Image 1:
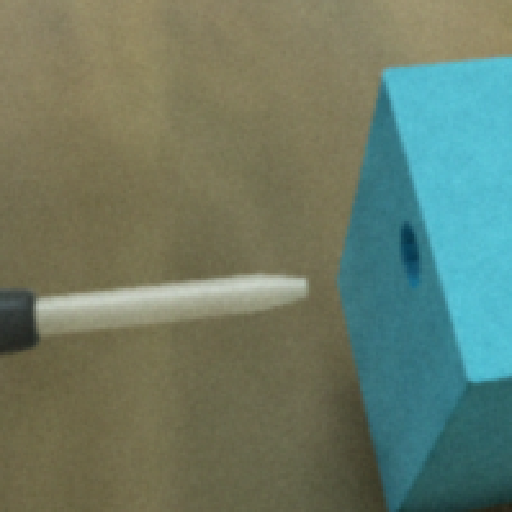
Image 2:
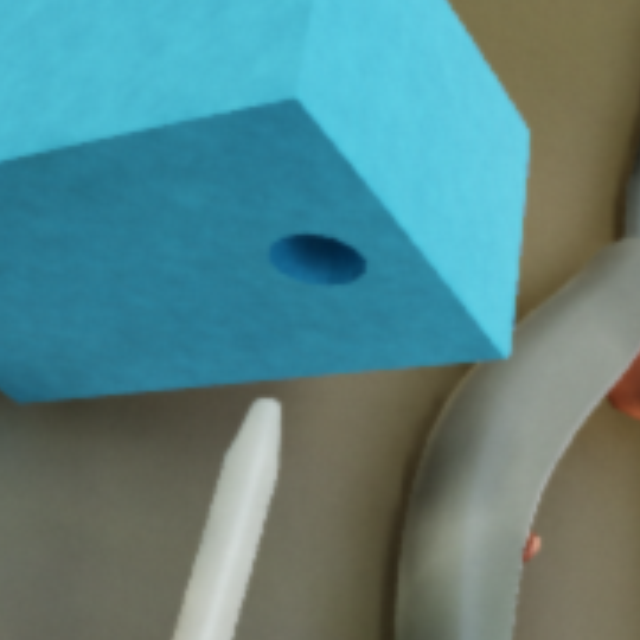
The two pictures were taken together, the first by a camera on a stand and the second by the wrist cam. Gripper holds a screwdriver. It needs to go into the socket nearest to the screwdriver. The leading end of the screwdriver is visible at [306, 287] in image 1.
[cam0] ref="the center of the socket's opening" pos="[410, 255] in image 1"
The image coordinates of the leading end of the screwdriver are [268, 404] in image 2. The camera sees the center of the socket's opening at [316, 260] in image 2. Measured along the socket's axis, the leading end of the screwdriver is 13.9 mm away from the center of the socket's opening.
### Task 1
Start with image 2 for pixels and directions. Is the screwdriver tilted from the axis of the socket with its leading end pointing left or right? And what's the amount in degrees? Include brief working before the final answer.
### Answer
Leading end at [268, 404]
10 mm back along its center line: [240, 505]
If it were straight, that would be at [249, 508]
The difference has a component of 9.7 px left
At about 11.54 px/mm, that's 9.7 / 11.54 = 0.8 mm
Its tail end leans asin(0.8 / 10) = 5° that way, so its leading end points right
So: Right, 5°
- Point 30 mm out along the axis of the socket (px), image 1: [182, 288]
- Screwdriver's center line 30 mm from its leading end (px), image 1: [72, 313]
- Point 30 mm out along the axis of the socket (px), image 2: [262, 569]
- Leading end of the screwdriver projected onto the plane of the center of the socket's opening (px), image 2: [292, 269]
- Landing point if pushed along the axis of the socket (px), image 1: [408, 272]
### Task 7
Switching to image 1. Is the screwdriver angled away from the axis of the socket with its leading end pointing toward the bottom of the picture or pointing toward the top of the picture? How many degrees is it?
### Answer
Down, 2°
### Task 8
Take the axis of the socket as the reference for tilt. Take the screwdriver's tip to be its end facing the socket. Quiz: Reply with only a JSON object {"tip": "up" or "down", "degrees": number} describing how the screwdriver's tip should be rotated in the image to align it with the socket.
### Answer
{"tip": "up", "degrees": 2}
